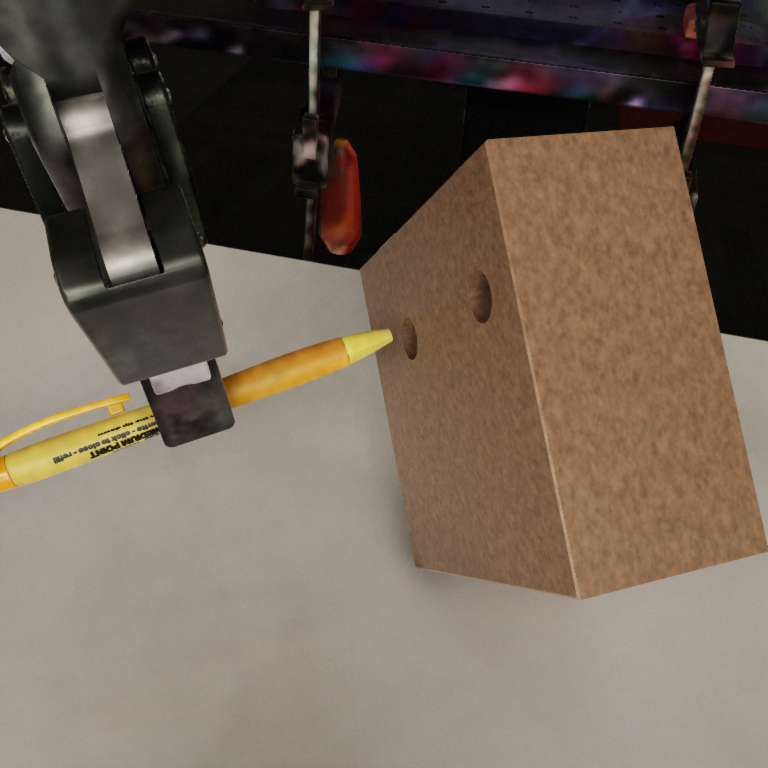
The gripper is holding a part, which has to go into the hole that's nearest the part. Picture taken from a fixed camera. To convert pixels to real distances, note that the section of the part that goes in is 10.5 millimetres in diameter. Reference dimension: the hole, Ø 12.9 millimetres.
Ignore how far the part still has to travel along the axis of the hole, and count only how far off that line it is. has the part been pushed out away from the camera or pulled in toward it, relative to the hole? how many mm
pushed out away from the camera, 10.2 mm
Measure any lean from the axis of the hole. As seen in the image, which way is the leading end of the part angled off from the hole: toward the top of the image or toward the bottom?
top
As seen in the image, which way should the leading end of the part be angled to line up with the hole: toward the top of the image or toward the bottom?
bottom
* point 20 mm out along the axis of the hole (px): (346,347)
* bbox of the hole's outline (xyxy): [401, 317, 417, 359]
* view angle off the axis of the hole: 70 deg
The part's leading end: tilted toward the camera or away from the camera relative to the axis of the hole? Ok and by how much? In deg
8 deg toward
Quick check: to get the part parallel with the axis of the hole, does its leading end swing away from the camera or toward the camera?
away
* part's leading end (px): (390,334)
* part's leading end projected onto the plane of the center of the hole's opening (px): (397,333)
